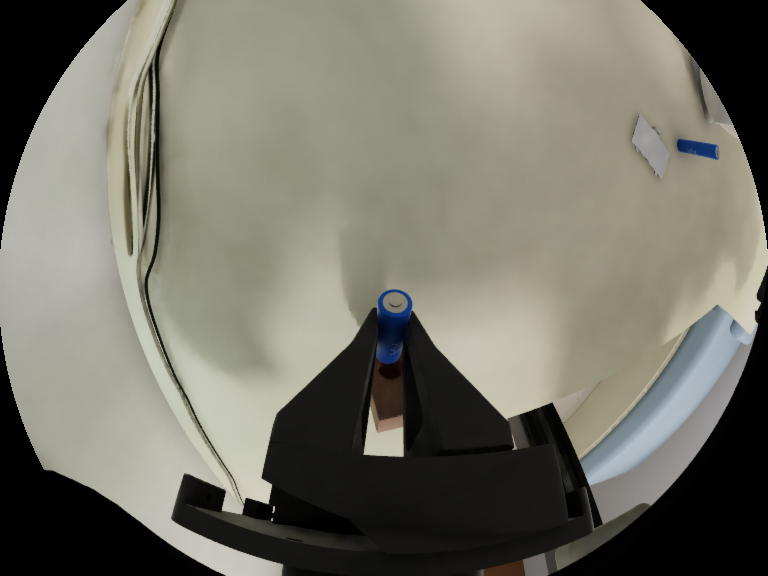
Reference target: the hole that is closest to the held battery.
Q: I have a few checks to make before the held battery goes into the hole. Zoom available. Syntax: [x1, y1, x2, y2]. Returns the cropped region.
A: [310, 280, 440, 410]
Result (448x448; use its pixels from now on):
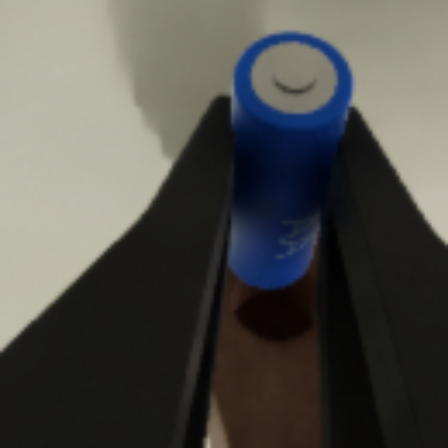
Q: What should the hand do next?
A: Swing the held battery's back end 5° to the far side, pivoting on its leading end. Shift the held battery 2.8 mm right and 4.0 mm to the near side. Then slide it straight in.
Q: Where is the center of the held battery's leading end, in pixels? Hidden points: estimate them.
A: [268, 251]
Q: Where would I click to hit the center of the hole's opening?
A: [277, 300]
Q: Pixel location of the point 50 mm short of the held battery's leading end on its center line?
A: [294, 73]
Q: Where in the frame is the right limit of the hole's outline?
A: [322, 306]
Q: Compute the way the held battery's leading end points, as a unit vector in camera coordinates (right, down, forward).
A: [-0.05, 0.62, 0.79]
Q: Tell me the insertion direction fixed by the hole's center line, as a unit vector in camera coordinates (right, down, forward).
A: [-0.06, 0.68, 0.73]
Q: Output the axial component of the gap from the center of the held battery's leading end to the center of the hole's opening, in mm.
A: 9.1 mm
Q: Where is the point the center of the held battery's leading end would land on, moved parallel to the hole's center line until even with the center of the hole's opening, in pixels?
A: [264, 276]
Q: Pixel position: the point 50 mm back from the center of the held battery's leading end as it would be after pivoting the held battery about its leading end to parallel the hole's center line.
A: [296, 43]
